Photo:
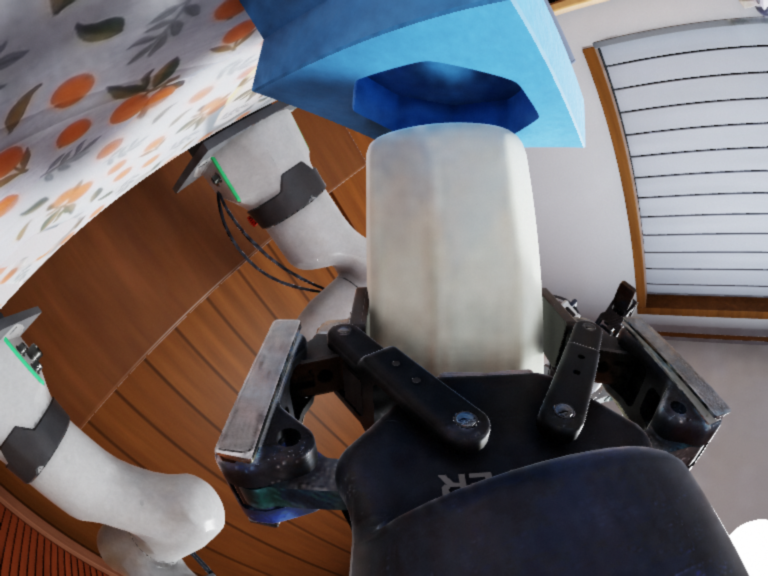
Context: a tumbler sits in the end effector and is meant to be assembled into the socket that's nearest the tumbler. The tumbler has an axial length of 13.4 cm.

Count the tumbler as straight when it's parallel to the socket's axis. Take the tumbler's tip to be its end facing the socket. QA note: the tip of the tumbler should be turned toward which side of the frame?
Right
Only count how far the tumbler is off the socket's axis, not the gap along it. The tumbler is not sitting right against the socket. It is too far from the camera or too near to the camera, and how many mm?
Too far from the camera, by 19.1 mm.
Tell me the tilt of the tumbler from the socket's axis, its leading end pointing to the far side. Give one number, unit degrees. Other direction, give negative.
-7
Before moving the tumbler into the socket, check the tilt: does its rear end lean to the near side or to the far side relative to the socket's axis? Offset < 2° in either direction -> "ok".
Far side
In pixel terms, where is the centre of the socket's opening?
(443, 110)
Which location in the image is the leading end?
(442, 140)
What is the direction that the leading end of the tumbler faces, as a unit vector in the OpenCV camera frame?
[-0.08, -0.98, -0.20]
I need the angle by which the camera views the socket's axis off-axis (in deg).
66
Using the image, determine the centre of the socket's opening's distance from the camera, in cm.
14.1 cm
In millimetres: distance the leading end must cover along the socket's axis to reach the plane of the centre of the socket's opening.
6.0 mm
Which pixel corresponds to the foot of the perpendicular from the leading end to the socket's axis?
(442, 124)
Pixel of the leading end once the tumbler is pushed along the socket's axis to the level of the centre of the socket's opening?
(443, 127)
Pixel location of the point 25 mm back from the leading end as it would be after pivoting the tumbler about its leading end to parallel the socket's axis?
(438, 195)
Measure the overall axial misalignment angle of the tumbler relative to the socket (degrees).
11
